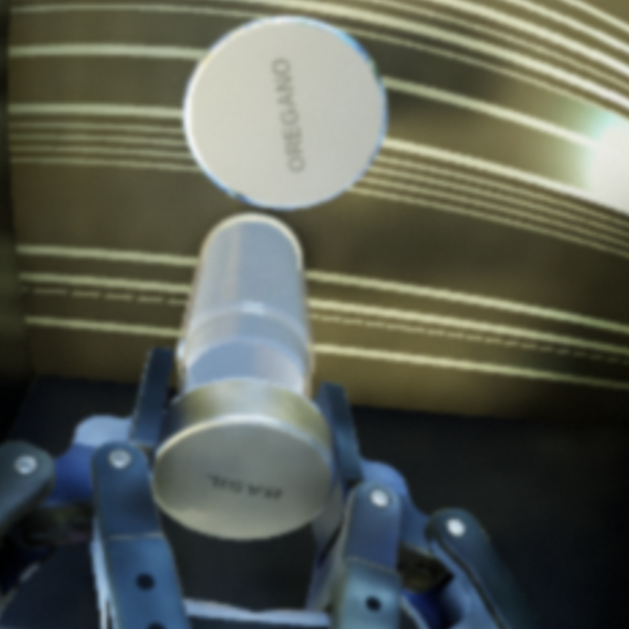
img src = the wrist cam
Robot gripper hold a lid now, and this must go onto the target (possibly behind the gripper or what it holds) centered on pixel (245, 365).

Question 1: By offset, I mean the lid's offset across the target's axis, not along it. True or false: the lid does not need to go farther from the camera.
False
